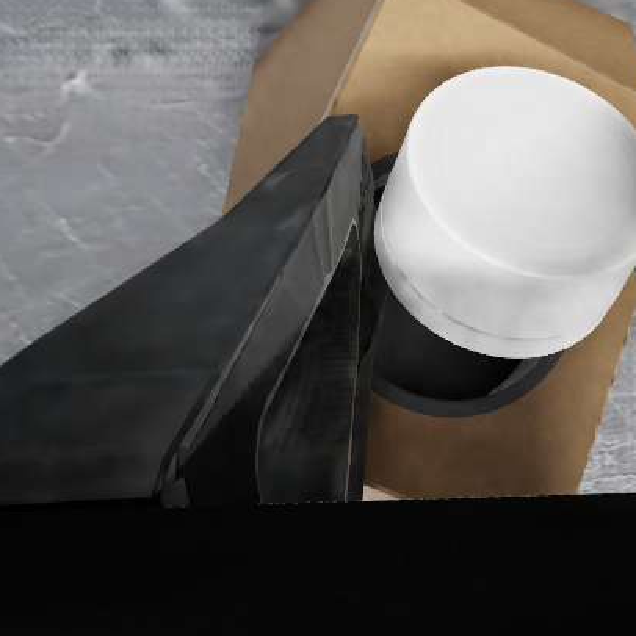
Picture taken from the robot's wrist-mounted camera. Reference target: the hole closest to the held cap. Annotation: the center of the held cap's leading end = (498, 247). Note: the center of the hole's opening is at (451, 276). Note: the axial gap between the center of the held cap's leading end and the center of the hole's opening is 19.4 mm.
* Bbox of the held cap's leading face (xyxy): [373, 148, 615, 358]
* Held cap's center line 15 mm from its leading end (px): (534, 175)
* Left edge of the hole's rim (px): (328, 266)
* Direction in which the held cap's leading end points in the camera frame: [-0.32, 0.60, 0.73]
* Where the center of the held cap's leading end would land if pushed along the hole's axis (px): (452, 279)
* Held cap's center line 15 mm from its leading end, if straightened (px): (541, 217)
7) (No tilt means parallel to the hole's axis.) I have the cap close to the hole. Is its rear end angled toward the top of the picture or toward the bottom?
Top
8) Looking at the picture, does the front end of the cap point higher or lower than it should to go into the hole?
lower
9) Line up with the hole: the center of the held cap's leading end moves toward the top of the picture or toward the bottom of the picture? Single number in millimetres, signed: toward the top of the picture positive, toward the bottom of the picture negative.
0.4
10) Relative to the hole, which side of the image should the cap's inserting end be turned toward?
Left
